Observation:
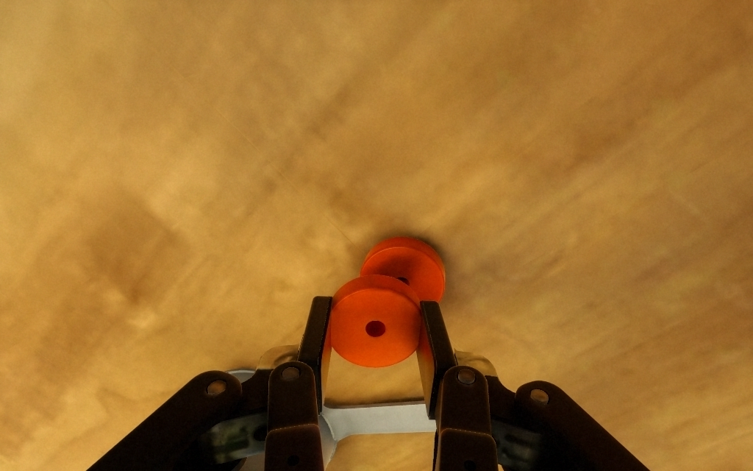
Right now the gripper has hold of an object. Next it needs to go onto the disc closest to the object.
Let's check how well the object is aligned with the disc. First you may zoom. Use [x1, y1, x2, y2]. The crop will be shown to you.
[300, 200, 480, 380]
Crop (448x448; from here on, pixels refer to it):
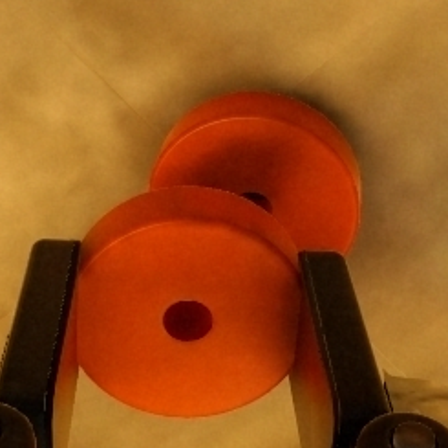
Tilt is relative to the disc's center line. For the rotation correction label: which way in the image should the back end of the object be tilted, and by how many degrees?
Left, 10°
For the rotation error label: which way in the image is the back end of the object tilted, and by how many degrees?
Right, 10°
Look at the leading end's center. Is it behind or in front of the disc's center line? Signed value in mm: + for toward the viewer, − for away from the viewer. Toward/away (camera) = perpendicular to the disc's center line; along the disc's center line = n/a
-4.0
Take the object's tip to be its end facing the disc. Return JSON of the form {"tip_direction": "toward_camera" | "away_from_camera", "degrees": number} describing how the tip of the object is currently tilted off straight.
{"tip_direction": "away_from_camera", "degrees": 2}
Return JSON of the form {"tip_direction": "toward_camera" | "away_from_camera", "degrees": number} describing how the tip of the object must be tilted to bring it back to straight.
{"tip_direction": "toward_camera", "degrees": 2}
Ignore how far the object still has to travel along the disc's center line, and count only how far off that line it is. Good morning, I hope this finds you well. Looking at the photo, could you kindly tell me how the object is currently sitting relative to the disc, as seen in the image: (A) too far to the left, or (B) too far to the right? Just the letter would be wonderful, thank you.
A
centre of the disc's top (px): [251, 211]
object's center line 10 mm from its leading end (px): [187, 324]
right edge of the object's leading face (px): [300, 301]
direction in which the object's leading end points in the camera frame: [-0.01, -0.42, 0.91]
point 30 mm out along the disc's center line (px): [228, 321]
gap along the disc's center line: 18.6 mm
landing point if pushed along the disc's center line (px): [205, 220]
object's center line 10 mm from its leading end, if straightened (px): [176, 324]
